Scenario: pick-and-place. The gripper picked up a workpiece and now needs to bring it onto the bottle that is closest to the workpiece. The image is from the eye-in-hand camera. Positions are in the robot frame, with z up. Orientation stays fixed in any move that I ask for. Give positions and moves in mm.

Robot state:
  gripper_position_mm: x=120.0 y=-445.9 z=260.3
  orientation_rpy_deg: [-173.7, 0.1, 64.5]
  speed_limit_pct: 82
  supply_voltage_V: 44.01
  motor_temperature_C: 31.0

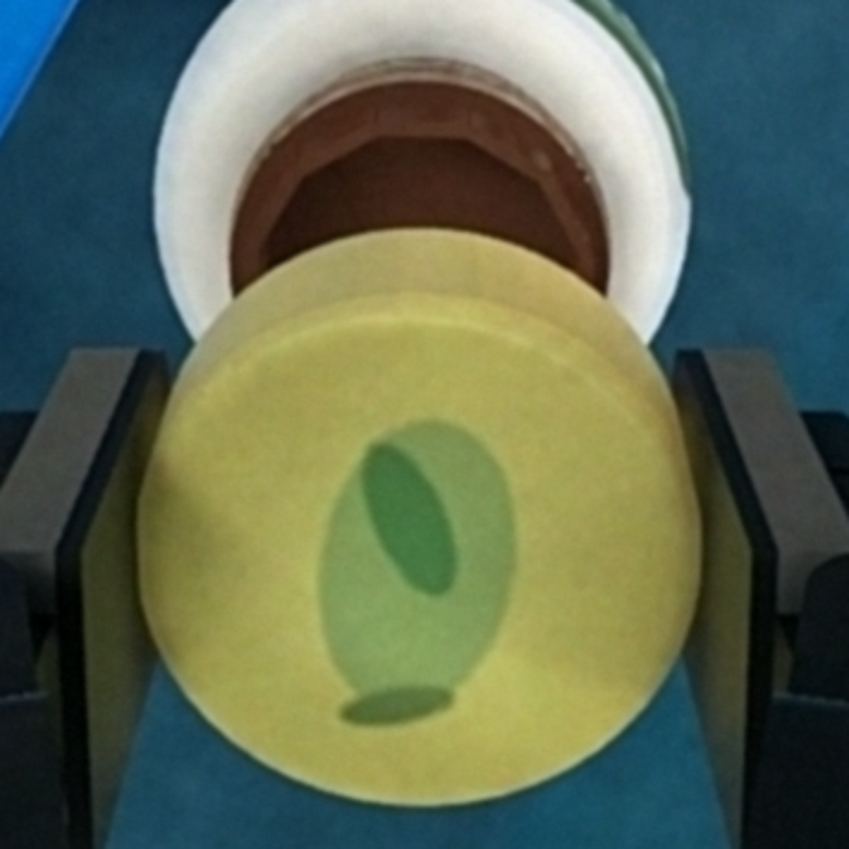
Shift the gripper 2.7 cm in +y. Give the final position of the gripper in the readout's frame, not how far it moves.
x=120.0 y=-418.9 z=260.3
